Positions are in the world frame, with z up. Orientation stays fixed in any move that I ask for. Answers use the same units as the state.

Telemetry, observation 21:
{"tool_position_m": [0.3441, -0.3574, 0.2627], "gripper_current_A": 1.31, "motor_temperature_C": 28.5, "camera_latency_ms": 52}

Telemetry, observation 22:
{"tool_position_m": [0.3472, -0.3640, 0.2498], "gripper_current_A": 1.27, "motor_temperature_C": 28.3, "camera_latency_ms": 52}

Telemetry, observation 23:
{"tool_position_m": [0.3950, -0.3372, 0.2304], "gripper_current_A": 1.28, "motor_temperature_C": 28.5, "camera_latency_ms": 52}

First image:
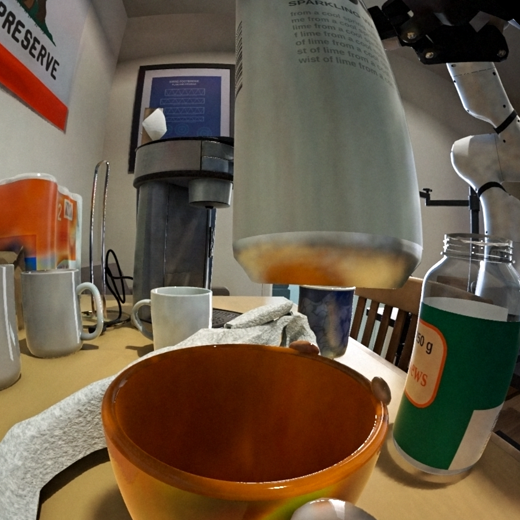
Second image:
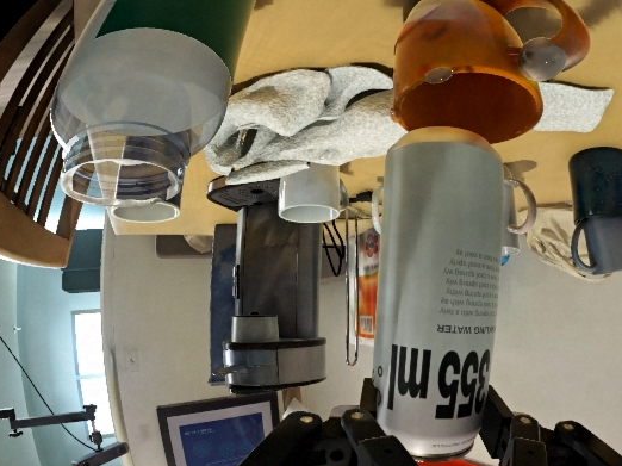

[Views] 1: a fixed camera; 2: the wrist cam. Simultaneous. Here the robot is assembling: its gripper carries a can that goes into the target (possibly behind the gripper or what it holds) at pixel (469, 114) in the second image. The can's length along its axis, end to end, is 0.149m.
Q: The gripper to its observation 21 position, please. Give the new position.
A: [0.3441, -0.3574, 0.2627]
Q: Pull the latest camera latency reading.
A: 52 ms
